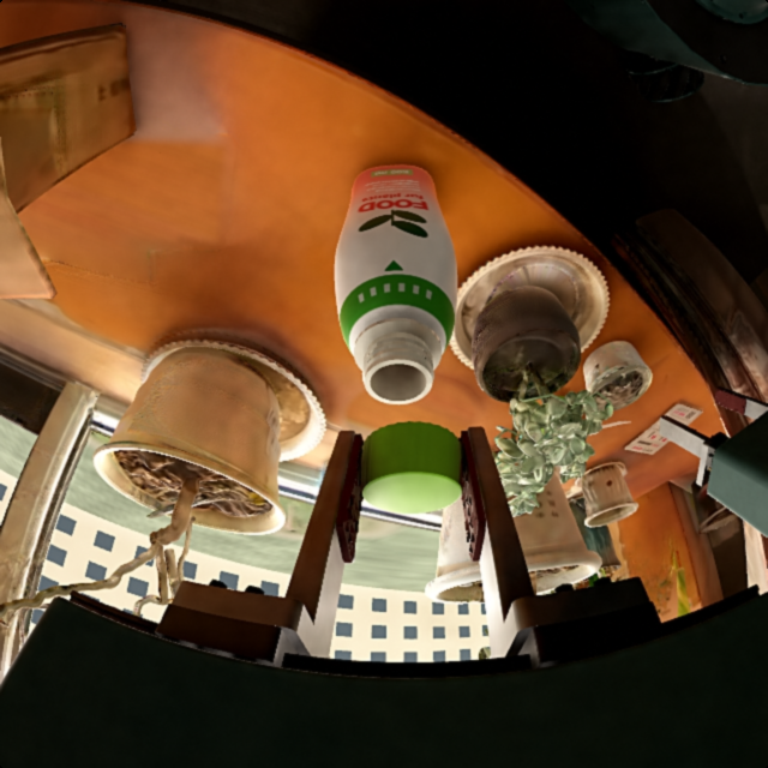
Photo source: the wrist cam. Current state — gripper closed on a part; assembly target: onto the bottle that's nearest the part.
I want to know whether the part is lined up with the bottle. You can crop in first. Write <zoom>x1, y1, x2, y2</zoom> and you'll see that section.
<zoom>300, 310, 500, 510</zoom>
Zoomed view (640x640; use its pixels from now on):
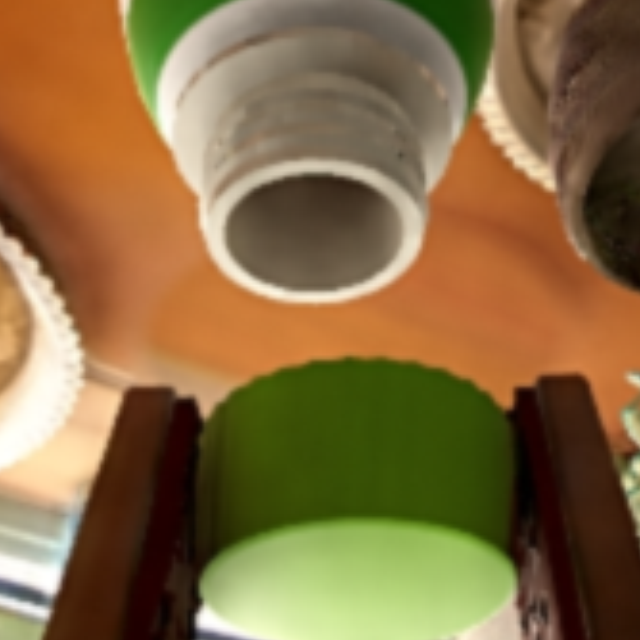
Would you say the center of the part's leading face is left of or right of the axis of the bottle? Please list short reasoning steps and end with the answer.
Leading end at (355, 448), bottle at (314, 236)
Gap along the axis ≈ 27.1 mm
Pushed straight on, it lands at (348, 244)
Its miss has a component of 33.9 px right
Scale that way ≈ 8.79 px/mm
Offset = 33.9 / 8.79 = 3.9 mm
=> right
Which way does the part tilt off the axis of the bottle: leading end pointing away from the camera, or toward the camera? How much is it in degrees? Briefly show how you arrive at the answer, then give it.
Leading end at (355, 448)
10 mm back along its center line: (357, 536)
If it were straight, that would be at (358, 537)
The difference has a component of 0.8 px toward the camera
At about 4.62 px/mm, that's 0.8 / 4.62 = 0.2 mm
Its back end leans asin(0.2 / 10) = 1° that way, so its leading end points away from the camera
=> away, 1 degree
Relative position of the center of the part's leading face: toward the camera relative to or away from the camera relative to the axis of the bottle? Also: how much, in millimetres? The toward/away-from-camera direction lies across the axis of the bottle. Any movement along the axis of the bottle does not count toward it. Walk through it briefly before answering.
Leading end at (355, 448), bottle at (314, 236)
Gap along the axis ≈ 27.1 mm
Pushed straight on, it lands at (348, 244)
Its miss has a component of 9.2 px away from the camera
Scale that way ≈ 5.75 px/mm
Offset = 9.2 / 5.75 = 1.6 mm
=> away, 1.6 mm
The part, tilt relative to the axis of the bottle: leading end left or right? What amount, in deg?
0 degrees
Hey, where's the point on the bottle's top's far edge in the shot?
(317, 303)
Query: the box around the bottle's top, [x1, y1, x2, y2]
[205, 159, 421, 303]
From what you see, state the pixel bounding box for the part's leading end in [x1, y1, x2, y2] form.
[198, 356, 511, 522]
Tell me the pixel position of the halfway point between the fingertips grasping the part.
(357, 454)
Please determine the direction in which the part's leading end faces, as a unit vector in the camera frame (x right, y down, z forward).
[0.02, -0.74, 0.67]
